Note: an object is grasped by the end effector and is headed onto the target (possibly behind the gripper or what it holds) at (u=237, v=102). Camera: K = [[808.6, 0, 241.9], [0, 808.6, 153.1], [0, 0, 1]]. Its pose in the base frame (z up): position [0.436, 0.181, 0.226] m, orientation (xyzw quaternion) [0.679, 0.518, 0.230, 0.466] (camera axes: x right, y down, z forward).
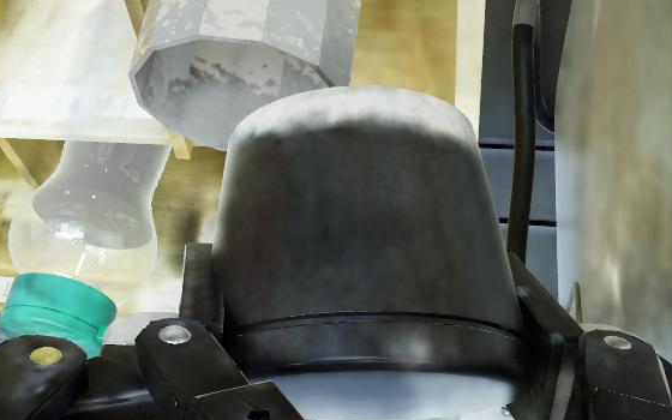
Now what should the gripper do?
Tilt the object's back end 9° left and 2° toward the camera, pivoting on its leading end. Move the object 25.2 mm left and 6.9 mm away from the camera. Then slide it straight on.
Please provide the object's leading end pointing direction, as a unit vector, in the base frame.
[-0.10, -0.12, -0.99]
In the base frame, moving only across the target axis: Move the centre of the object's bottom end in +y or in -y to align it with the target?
-y
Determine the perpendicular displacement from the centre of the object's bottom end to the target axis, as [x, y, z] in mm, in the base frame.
[-3.5, -25.8, 0.0]
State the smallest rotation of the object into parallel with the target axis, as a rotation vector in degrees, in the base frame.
[7, -6, 0]
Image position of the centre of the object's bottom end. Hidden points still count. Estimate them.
(349, 143)
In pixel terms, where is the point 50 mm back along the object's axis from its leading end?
(359, 391)
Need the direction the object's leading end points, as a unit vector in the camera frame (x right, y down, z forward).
[0.02, -0.90, 0.43]
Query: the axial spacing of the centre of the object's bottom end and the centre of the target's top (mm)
9.5 mm
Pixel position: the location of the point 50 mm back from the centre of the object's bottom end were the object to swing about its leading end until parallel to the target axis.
(319, 385)
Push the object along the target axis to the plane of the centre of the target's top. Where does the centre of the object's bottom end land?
(354, 105)
